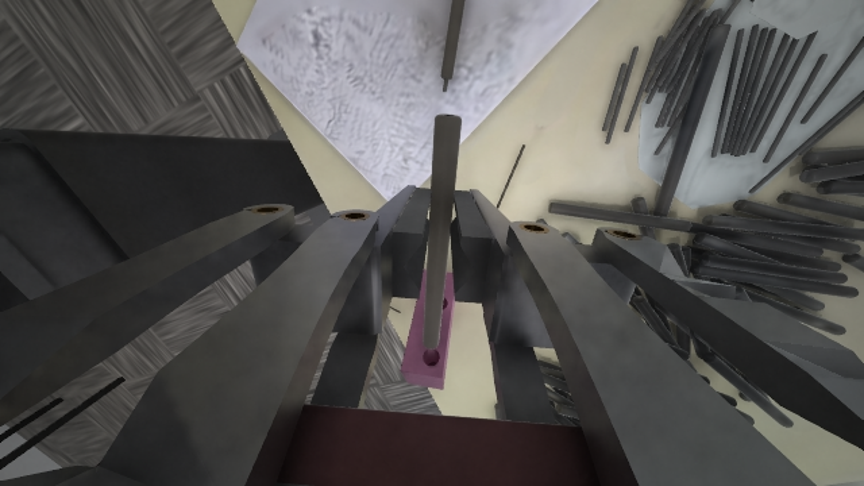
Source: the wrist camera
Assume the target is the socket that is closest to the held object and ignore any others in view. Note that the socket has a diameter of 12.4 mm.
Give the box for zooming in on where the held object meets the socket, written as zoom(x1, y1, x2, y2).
zoom(370, 260, 510, 400)
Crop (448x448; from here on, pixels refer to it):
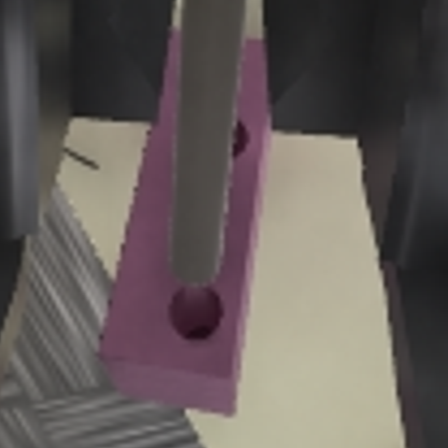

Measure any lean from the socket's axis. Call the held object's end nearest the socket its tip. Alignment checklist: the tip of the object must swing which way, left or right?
right

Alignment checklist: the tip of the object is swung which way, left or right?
left

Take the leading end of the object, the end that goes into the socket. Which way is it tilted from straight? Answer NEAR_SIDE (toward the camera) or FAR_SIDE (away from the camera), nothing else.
NEAR_SIDE

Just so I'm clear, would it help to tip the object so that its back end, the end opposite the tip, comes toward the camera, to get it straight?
Yes

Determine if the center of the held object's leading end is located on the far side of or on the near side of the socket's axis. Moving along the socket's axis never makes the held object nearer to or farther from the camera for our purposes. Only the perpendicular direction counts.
far side

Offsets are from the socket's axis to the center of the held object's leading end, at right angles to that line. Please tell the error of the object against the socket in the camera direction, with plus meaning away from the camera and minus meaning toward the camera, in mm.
+2.4 mm

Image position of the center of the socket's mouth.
(195, 311)

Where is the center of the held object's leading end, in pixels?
(194, 266)

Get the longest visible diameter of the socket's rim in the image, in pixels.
58

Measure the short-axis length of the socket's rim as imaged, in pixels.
54

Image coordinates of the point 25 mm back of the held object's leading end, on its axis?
(200, 182)

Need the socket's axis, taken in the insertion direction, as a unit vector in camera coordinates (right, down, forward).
[0.05, 0.62, 0.78]

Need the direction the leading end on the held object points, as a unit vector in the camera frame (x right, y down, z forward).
[-0.05, 0.85, 0.52]

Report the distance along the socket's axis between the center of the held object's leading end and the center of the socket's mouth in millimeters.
Can't tell exactly from nearly end-on: about 11 to 32 mm. A side view would help.

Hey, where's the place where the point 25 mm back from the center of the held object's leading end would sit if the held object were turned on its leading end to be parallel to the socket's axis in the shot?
(187, 223)

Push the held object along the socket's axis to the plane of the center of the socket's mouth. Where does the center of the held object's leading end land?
(199, 299)
